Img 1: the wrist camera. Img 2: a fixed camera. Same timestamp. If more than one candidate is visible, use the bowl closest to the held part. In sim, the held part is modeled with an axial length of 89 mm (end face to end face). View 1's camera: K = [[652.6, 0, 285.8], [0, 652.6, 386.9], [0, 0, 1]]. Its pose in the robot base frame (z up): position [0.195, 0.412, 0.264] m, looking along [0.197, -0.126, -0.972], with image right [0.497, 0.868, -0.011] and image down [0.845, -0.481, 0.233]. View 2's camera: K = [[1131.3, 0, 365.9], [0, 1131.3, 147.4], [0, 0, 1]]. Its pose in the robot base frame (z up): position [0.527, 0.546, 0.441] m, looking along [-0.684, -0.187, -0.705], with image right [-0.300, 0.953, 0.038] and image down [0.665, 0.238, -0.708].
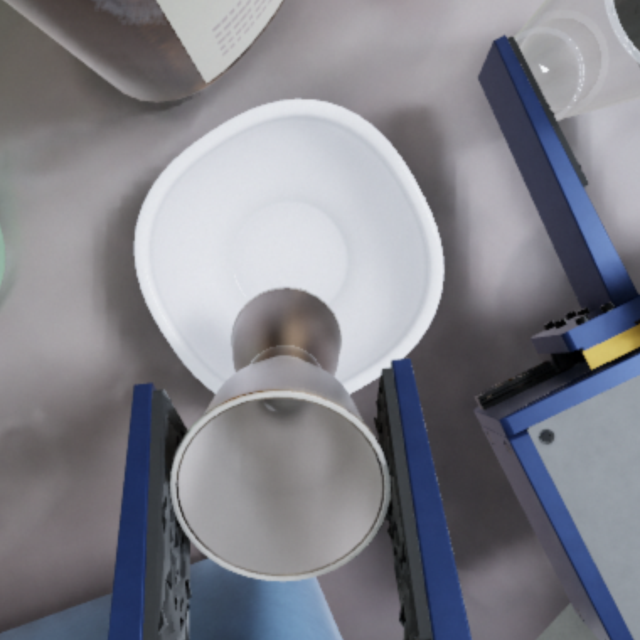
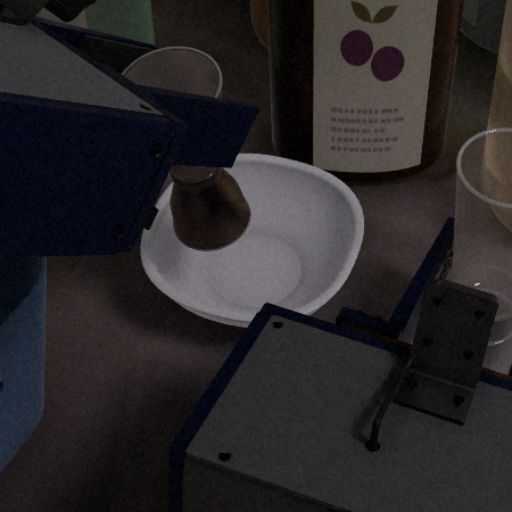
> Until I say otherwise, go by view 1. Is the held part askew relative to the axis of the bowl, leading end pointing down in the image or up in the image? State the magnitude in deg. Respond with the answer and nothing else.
10° up
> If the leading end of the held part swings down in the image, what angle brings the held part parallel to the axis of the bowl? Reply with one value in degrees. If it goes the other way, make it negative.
+10
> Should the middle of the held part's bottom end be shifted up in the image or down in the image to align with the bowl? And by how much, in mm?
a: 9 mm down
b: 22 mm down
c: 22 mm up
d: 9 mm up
c
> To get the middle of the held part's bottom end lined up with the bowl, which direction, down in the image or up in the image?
Up
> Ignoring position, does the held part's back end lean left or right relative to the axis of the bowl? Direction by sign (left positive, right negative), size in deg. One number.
-1
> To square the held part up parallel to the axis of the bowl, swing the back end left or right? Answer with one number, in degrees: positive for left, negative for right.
+1
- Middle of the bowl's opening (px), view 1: [288, 265]
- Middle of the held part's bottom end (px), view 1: [286, 341]
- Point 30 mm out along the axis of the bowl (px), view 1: [288, 270]
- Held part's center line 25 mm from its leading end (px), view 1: [286, 370]
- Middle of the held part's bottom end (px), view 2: [212, 218]
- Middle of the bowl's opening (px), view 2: [253, 230]
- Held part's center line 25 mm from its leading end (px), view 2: [201, 185]
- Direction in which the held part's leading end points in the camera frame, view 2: [0.08, 0.61, 0.79]
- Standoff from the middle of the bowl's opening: 24 mm
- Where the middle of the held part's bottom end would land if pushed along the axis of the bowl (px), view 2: [215, 253]
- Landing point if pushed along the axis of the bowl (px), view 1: [287, 329]
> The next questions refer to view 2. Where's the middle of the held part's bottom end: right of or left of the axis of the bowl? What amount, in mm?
19 mm left
